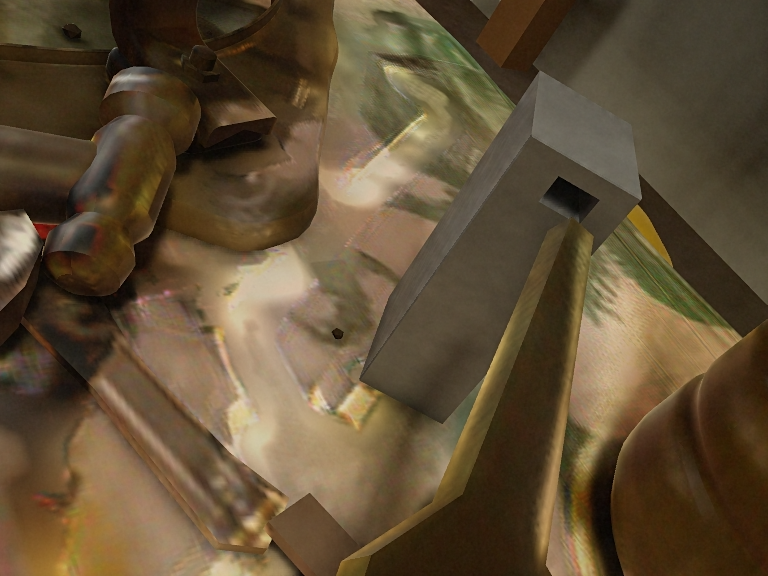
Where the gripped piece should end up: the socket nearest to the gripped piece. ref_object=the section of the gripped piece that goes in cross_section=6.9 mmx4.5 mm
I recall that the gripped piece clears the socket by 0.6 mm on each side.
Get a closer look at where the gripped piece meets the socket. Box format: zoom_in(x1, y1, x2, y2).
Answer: zoom_in(360, 90, 730, 460)
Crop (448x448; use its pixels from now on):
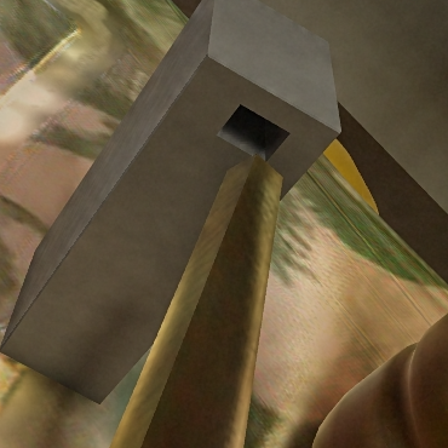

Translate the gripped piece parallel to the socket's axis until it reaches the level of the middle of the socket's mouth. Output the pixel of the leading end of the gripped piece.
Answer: (256, 114)

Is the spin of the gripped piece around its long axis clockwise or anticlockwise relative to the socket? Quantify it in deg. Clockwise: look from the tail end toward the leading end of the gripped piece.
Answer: 16° clockwise

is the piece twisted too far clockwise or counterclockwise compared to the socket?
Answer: clockwise

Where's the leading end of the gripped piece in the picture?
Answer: (255, 172)

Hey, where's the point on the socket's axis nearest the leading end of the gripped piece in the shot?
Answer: (251, 193)

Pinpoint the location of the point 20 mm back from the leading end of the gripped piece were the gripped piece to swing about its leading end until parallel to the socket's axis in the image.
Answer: (253, 273)

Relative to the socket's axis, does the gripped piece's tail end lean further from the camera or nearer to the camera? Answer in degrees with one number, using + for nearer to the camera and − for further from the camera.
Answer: -7

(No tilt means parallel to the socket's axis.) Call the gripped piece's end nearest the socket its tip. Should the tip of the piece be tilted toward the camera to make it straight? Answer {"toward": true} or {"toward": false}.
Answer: {"toward": false}

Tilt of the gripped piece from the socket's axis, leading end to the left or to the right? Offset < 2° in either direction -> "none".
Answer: Right

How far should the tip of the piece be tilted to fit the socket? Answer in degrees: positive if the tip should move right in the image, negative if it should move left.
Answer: -8°

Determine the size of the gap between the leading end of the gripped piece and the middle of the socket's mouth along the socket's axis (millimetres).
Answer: 15.2

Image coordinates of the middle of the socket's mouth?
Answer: (253, 134)

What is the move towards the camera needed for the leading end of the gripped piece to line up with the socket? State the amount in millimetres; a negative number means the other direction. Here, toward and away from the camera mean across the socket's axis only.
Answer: -3.0

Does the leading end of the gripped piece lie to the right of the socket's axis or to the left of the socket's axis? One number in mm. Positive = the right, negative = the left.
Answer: 0.4

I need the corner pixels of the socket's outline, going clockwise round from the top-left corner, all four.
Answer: (240, 104), (290, 133), (265, 163), (216, 135)

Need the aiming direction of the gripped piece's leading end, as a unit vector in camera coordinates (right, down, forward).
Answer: [0.34, -0.66, 0.67]
